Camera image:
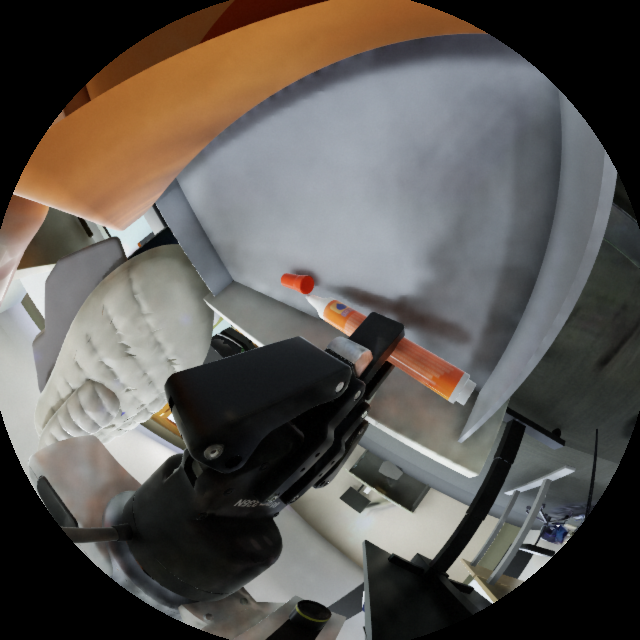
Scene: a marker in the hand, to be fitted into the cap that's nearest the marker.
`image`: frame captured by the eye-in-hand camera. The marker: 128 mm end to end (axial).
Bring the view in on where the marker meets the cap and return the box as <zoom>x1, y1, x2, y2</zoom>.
<zoom>260, 250, 360, 350</zoom>
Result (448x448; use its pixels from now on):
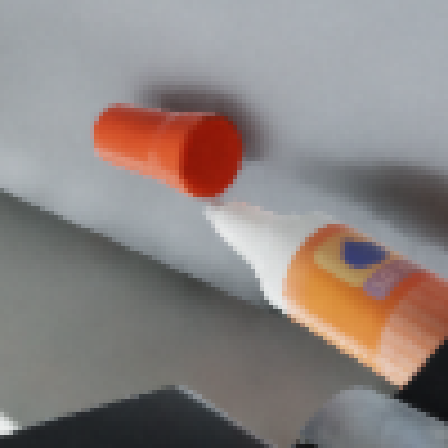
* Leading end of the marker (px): [210, 207]
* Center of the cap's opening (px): [211, 157]
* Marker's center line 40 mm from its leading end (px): [377, 305]
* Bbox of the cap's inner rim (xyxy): [182, 119, 239, 194]
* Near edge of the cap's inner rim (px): [184, 148]
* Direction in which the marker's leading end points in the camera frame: [-0.63, -0.42, 0.65]
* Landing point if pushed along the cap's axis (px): [206, 206]
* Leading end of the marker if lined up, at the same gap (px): [215, 158]
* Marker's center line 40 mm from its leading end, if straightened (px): [395, 265]

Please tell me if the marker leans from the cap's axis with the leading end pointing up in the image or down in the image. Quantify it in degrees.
Up, 9 deg

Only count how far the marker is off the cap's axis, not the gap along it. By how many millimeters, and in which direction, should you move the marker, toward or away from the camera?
2.0 mm toward the camera

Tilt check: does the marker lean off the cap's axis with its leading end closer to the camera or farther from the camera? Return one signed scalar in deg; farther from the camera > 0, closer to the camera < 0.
1

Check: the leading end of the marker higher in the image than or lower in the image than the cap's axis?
Lower

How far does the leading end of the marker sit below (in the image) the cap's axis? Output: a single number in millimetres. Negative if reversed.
8.1
